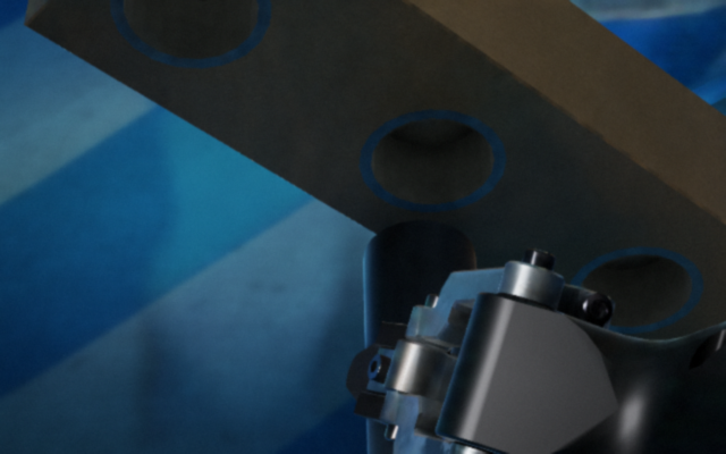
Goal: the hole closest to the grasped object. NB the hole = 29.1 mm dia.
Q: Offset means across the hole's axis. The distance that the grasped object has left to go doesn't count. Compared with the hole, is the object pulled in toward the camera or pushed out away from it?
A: Pushed out
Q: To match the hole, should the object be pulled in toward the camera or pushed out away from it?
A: Pulled in
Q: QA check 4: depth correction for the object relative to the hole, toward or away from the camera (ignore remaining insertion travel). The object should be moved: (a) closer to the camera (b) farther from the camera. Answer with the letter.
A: a
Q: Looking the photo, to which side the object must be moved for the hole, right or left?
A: Right
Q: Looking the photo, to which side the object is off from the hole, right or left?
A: Left
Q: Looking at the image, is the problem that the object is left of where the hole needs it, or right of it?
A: It's left of it.
